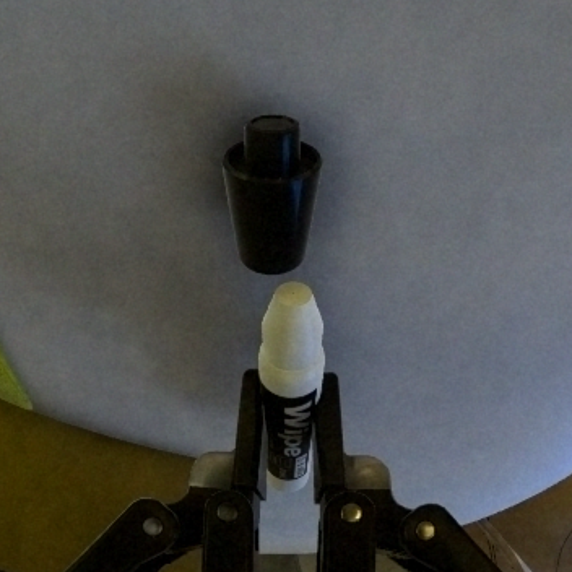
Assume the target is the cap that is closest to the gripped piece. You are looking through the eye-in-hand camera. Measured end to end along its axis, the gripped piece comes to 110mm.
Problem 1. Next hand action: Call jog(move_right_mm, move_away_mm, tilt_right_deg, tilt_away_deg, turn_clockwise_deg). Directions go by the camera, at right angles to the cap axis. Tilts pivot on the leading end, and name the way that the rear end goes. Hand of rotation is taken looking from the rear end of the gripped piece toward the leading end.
jog(-5.1, 8.1, -1, 5, 0)
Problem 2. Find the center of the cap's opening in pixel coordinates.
(271, 250)
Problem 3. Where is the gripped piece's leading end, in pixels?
(293, 293)
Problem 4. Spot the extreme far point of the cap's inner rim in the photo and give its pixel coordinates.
(273, 230)
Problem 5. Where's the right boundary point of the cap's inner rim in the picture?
(304, 251)
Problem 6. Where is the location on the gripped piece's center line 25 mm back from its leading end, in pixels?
(291, 363)
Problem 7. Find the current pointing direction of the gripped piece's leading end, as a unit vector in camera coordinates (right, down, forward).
[0.01, -0.84, -0.54]
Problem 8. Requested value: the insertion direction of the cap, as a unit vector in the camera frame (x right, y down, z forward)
[0.03, -0.79, -0.61]
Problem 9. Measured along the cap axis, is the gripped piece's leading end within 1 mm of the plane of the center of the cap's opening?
No
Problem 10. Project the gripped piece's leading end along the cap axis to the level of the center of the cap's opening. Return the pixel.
(294, 277)
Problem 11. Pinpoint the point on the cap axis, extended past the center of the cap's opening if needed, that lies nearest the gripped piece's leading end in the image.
(271, 267)
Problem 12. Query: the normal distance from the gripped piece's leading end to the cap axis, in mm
9.6
